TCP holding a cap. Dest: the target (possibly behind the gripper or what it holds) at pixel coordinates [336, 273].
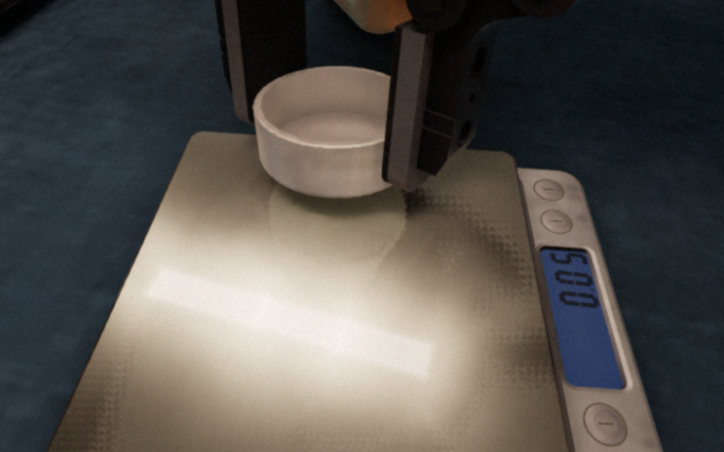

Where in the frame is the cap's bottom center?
[337, 153]
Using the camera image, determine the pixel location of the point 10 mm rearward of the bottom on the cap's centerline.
[336, 121]
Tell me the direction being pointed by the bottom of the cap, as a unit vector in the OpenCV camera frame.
[-0.03, 0.75, 0.66]
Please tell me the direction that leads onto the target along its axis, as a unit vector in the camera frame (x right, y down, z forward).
[-0.04, 0.66, 0.75]
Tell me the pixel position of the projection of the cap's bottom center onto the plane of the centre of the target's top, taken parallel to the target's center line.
[337, 179]
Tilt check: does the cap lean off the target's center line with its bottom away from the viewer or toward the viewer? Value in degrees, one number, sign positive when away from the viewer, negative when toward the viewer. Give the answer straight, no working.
-7
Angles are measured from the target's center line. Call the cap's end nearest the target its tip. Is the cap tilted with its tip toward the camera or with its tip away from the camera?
It's tilted 7° with its tip toward the camera.
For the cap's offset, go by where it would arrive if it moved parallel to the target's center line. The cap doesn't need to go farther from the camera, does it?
No, it doesn't.
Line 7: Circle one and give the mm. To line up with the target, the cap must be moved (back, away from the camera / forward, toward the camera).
Forward, toward the camera, 32.1 mm
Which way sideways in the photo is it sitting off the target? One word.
right
